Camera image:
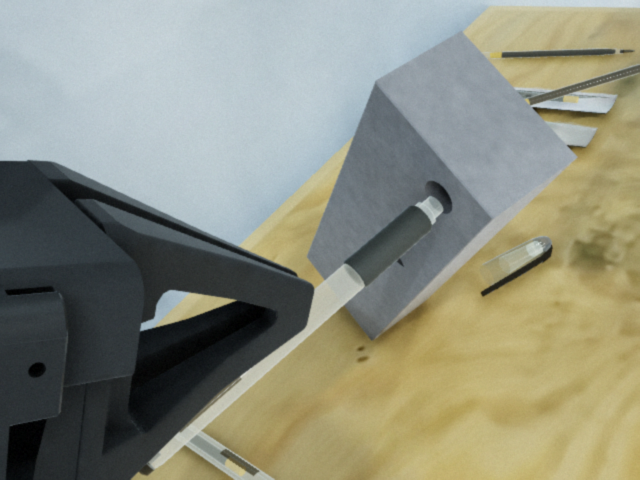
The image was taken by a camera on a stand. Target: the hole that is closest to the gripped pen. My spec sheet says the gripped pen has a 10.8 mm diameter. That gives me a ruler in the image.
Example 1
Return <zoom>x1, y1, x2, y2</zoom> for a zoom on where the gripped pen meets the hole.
<zoom>330, 160, 470, 300</zoom>
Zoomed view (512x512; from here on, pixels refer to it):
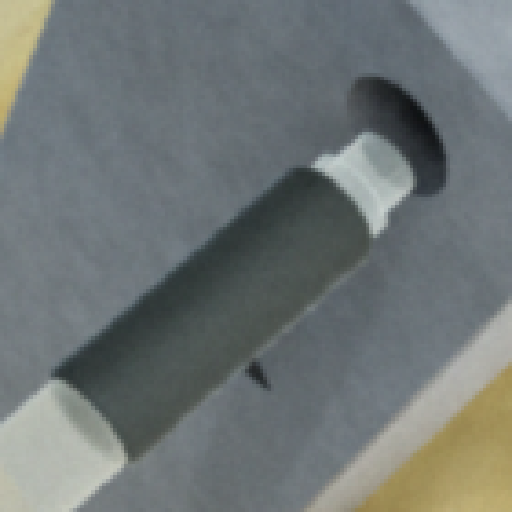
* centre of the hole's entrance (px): x=396, y=136
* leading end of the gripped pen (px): x=387, y=161
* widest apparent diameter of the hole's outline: 140 px
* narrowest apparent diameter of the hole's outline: 72 px
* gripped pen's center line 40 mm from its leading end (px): x=62, y=444
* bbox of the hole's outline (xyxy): [347, 75, 447, 196]
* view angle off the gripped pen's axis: 66 degrees
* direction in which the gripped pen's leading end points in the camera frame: [0.74, -0.62, 0.26]
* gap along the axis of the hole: 3 mm
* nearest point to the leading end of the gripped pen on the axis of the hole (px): x=373, y=152
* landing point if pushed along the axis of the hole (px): x=410, y=145
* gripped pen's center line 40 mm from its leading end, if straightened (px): x=45, y=399

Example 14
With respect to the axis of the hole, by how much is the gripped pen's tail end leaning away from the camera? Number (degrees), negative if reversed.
5

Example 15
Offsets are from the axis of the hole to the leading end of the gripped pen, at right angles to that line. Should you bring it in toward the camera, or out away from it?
Out away from it

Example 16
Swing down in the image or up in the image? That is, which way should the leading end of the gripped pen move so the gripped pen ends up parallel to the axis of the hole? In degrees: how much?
down, 6 degrees

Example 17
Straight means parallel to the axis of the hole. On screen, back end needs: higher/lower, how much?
Higher, 6°
